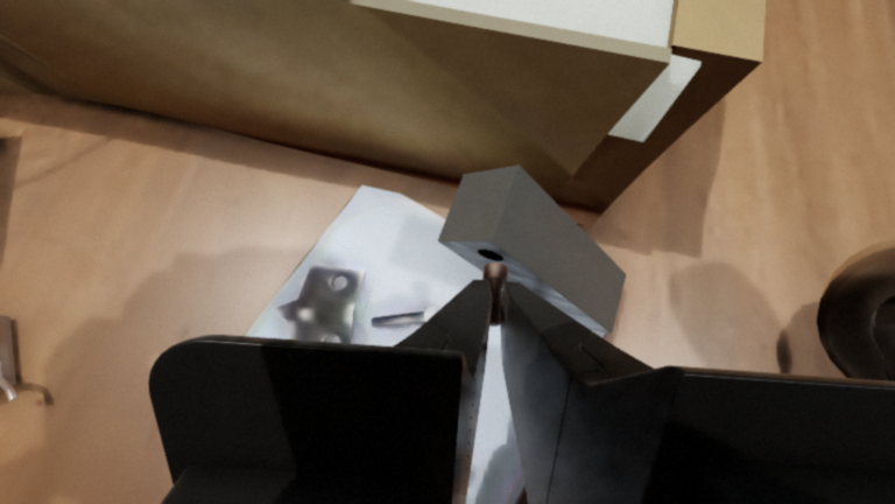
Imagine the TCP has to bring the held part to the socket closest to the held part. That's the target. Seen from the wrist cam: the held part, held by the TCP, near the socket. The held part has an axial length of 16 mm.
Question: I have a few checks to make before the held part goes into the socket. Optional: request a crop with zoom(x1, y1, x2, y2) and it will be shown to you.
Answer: zoom(440, 220, 560, 340)
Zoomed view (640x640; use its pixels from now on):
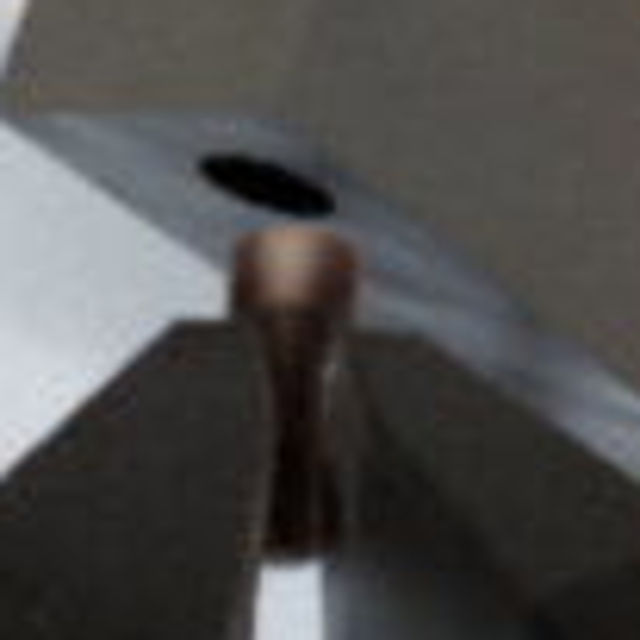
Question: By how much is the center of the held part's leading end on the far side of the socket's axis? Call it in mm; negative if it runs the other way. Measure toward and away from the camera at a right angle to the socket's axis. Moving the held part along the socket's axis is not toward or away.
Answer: -0.4
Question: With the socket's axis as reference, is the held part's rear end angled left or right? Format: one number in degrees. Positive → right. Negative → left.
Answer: +15
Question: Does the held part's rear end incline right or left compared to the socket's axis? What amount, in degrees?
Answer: 15° right
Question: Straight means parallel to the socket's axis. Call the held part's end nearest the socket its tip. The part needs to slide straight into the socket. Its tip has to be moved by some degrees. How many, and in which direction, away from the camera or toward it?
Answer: 6 degrees, toward the camera.
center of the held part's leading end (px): [294, 247]
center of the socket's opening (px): [266, 187]
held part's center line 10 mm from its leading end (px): [285, 434]
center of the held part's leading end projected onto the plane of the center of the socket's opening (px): [310, 199]
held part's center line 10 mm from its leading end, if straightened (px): [232, 428]
